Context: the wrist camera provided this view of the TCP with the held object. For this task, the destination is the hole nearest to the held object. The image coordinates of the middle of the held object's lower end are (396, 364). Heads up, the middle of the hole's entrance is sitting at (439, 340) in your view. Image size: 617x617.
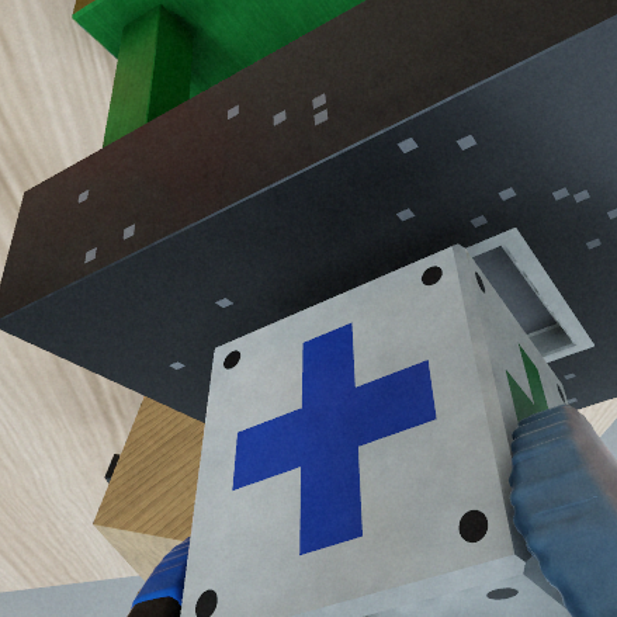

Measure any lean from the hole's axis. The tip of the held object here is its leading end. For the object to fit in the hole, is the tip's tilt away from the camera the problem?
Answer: Yes

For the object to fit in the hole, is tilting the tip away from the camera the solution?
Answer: No

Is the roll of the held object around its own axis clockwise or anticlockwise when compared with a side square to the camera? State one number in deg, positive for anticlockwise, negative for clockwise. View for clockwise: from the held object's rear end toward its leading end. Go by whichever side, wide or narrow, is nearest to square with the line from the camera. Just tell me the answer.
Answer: 25

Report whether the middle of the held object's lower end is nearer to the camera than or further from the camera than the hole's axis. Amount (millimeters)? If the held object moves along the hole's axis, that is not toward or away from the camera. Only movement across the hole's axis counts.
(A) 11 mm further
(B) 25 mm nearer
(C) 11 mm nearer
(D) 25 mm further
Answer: B

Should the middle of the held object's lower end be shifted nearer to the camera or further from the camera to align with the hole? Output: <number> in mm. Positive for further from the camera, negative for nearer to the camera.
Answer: 25

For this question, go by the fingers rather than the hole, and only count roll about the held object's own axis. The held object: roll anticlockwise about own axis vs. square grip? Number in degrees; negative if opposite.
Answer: -1
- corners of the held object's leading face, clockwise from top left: (209, 344), (459, 235), (563, 381), (352, 455)
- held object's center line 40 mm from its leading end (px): (421, 600)
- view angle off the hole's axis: 62 degrees
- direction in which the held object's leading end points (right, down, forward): [-0.06, -0.68, 0.73]
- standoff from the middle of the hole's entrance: 17 mm
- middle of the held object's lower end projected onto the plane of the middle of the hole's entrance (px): (384, 288)
